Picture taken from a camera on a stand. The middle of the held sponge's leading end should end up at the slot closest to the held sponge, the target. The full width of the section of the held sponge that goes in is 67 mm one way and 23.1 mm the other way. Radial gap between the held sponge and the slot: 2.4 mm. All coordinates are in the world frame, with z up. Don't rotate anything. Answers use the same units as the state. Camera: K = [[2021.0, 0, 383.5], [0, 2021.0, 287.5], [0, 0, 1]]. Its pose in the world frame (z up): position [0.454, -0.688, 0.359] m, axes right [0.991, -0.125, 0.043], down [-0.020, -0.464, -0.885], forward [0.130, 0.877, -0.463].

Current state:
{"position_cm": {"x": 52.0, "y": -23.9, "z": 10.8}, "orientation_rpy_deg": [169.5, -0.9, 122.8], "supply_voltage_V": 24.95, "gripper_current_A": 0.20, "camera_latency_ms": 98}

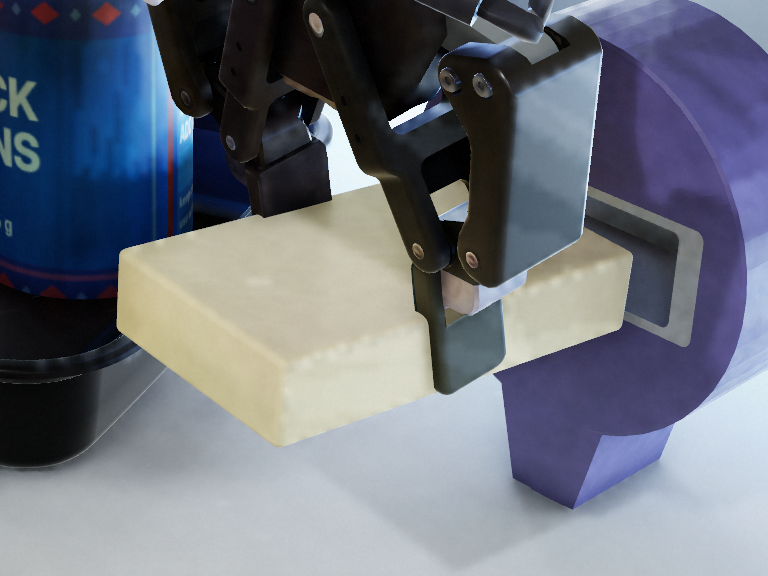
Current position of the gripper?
{"x": 52.0, "y": -23.9, "z": 10.8}
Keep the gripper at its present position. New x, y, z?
{"x": 52.0, "y": -23.9, "z": 10.8}
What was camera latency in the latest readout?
98 ms
